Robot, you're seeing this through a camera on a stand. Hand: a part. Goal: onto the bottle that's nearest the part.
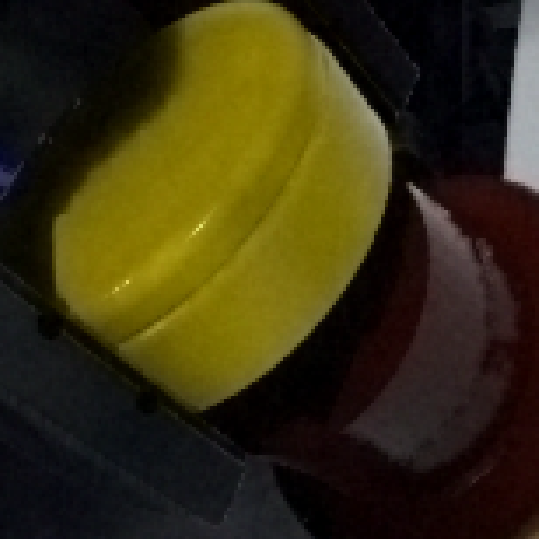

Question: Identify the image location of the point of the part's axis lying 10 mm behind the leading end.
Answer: (153, 181)

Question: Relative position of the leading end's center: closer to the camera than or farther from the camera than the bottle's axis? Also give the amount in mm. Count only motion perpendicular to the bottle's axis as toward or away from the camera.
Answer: 4.3 mm farther

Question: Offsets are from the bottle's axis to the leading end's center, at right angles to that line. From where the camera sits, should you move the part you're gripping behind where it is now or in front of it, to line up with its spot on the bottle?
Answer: In front

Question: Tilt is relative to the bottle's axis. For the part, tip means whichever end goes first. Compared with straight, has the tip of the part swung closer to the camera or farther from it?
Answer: closer

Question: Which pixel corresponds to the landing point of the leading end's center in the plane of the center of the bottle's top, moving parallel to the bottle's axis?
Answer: (273, 273)

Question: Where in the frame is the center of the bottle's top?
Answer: (293, 297)

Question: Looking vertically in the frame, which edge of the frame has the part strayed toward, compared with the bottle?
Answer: The top edge

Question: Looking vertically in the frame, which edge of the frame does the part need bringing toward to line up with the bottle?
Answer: The bottom edge

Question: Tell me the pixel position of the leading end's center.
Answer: (220, 243)
